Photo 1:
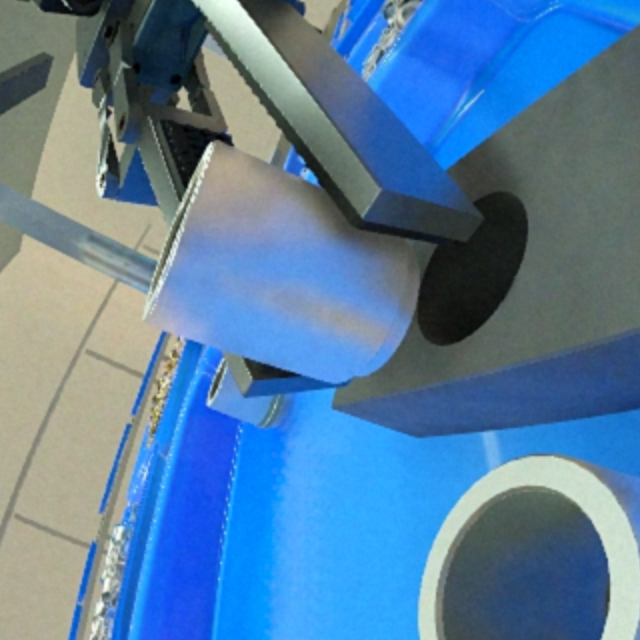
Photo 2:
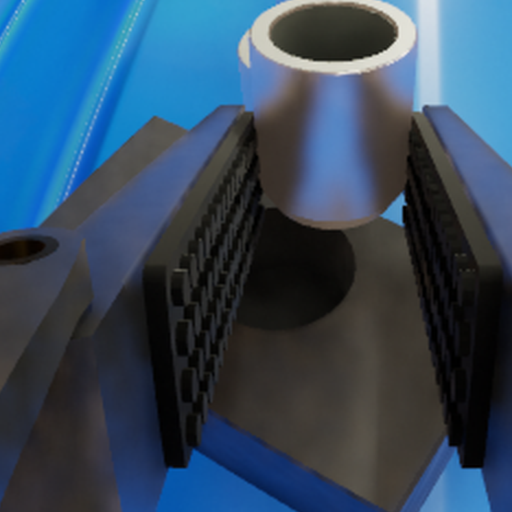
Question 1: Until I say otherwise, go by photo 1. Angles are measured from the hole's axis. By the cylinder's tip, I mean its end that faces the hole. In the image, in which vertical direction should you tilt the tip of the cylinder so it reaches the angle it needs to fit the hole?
Down
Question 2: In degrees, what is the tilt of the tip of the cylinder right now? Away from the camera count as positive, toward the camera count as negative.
+6.2°
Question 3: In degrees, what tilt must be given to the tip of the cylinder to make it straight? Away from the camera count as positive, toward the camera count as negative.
-6.2°
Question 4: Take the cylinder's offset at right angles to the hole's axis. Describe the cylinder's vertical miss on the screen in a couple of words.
Too far down
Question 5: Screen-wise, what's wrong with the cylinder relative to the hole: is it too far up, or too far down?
It's too far down on the screen.
